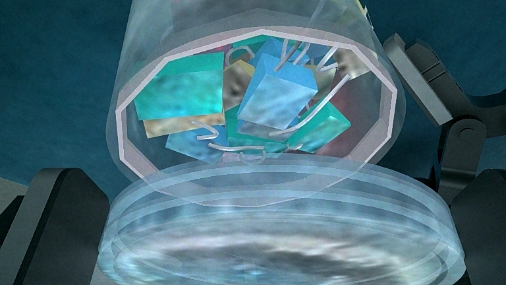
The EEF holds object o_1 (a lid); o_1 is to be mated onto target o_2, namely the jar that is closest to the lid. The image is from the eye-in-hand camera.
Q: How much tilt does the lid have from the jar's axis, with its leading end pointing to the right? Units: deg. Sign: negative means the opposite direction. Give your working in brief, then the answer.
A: Leading end at [274, 242]
10 mm back along its center line: [274, 275]
If it were straight, that would be at [279, 275]
The difference has a component of 4.4 px to the left
At about 3.3 px/mm, that's 4.4 / 3.3 = 1.3 mm
Its back end leans asin(1.3 / 10) = 7° that way, so its leading end points to the right
Final answer: 7

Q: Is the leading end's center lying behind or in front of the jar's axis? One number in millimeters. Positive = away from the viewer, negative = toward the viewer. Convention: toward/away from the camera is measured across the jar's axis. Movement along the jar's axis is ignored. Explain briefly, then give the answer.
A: Leading end at [274, 242], jar at [258, 148]
Gap along the axis ≈ 29.3 mm
Pushed straight on, it lands at [263, 165]
Its miss has a component of 18.2 px away from the viewer
Scale that way ≈ 1.54 px/mm
Offset = 18.2 / 1.54 = 11.8 mm
Final answer: 11.8

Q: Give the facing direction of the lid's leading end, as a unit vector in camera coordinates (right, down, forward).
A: [0.03, -0.80, 0.59]

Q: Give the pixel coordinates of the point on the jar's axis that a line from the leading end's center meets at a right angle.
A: [269, 229]

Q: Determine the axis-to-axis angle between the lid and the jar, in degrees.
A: 8°
